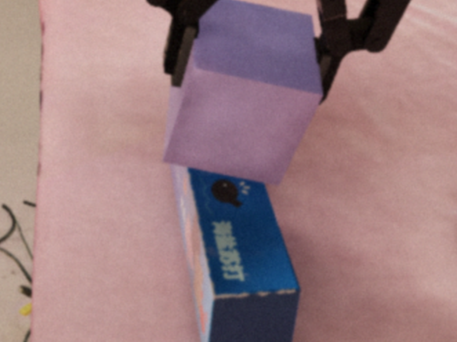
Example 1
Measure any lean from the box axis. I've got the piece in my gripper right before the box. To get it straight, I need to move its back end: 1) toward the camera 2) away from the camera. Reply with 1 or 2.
2
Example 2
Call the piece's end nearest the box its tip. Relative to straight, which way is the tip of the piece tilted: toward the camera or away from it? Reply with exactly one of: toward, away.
away
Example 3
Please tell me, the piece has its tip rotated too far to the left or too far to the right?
Too far to the left.
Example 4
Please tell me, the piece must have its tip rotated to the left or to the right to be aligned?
To the right.
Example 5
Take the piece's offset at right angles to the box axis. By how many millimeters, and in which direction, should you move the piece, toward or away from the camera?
12 mm toward the camera
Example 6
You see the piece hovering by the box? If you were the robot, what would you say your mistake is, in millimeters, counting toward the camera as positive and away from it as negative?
-12 mm
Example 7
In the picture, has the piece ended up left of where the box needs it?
Yes
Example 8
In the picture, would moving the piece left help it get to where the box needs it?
No
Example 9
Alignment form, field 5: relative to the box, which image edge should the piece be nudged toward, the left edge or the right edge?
Right edge
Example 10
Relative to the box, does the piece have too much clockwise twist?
Yes.
